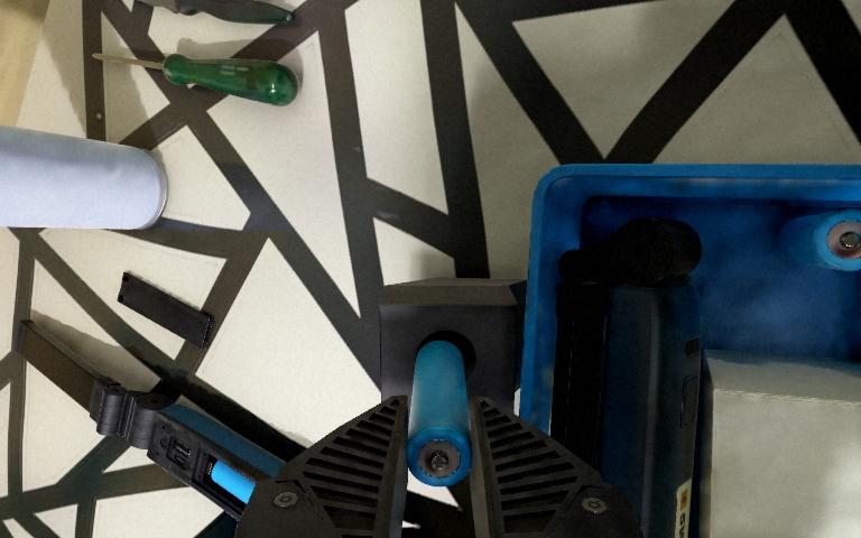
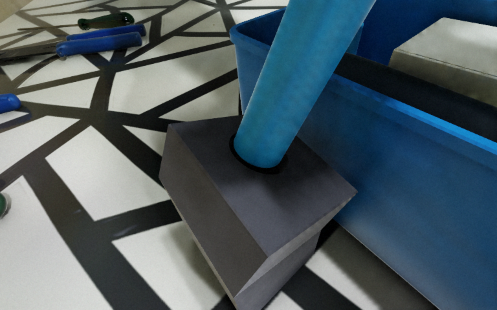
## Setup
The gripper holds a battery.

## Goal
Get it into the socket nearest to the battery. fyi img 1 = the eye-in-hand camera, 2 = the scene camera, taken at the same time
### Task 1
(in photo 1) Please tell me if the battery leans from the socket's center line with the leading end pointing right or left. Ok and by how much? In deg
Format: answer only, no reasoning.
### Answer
Right, 1°
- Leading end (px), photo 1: [439, 362]
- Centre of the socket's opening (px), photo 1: [445, 359]
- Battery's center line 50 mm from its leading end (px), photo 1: [439, 427]
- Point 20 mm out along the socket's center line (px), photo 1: [447, 381]
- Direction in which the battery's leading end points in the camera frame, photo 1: [0.02, -0.24, 0.97]
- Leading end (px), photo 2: [257, 150]
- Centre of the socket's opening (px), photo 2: [259, 150]
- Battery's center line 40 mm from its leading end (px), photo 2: [311, 39]
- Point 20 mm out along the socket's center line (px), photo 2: [282, 105]
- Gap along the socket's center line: 1.3 mm
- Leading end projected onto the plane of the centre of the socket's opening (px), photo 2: [255, 153]
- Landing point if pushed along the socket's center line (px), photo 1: [439, 360]
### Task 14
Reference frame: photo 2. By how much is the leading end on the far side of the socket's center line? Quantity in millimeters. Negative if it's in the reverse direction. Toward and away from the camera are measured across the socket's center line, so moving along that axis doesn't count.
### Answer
-2.4
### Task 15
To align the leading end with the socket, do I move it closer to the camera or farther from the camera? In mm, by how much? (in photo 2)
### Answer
Farther, 2.4 mm
